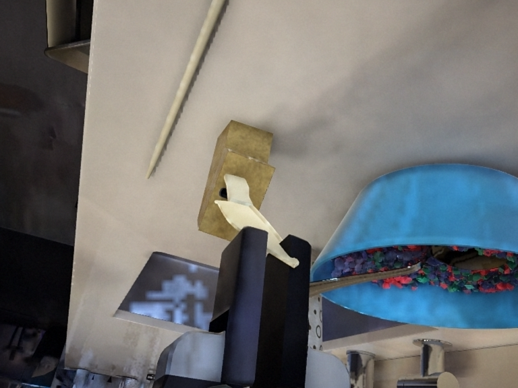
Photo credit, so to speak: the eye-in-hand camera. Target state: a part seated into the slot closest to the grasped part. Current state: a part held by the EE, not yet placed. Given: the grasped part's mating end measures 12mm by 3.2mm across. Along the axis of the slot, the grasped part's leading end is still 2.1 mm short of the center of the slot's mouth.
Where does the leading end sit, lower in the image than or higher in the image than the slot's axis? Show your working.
Leading end at (234,178), slot at (232,195)
Gap along the axis ≈ 2.1 mm
Pushed straight in, it lands at (234,177)
Its miss has a component of 18.0 px up in the image
Scale that way ≈ 1.82 px/mm
Offset = 18.0 / 1.82 = 9.9 mm
So: higher
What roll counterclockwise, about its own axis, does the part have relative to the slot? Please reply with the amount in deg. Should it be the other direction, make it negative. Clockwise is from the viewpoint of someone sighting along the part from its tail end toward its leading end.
6
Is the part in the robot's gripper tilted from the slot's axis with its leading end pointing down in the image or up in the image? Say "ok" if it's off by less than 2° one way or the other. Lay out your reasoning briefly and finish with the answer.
Leading end at (234,178)
50 mm back along its center line: (243,193)
If it were straight, that would be at (244,191)
The difference has a component of 2.0 px down in the image
At about 2.26 px/mm, that's 2.0 / 2.26 = 0.9 mm
Its tail end leans asin(0.9 / 50) = 1° that way, so its leading end points up in the image
So: ok
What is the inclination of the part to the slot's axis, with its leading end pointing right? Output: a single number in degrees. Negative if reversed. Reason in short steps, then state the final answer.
Leading end at (234,178)
50 mm back along its center line: (243,193)
If it were straight, that would be at (244,191)
The difference has a component of 1.4 px left
At about 2.27 px/mm, that's 1.4 / 2.27 = 0.6 mm
Its tail end leans asin(0.6 / 50) = 1° that way, so its leading end points right
So: 1
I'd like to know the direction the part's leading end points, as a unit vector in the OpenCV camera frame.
[-0.12, -0.17, 0.98]
